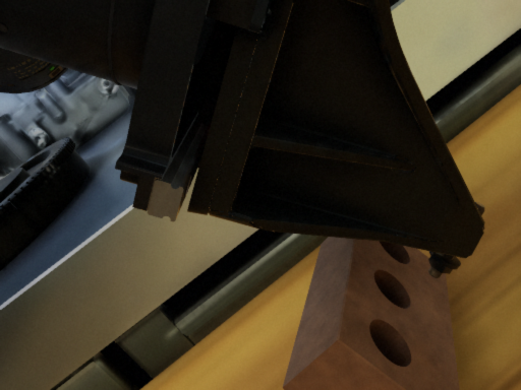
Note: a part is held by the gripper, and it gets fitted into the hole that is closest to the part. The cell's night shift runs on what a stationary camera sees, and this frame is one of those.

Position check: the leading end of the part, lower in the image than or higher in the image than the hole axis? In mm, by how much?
5.1 mm lower
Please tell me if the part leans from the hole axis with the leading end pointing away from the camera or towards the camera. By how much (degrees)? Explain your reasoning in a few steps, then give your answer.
If it were straight, the part would be seen about 68° from end-on
It's seen about 68° from end-on
Its tail end leans 68 - 68 = 0°
Answer: 0°
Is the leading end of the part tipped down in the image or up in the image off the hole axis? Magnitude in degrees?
14° down
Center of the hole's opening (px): [392, 288]
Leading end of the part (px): [433, 274]
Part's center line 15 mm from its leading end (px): [458, 237]
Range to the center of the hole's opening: 19.2 cm
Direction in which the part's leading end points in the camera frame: [-0.39, 0.83, 0.40]
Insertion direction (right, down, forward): [-0.57, 0.68, 0.47]
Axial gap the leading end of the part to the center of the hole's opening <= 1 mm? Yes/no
No
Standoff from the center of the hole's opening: 14.2 mm
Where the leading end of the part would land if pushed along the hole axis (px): [402, 300]
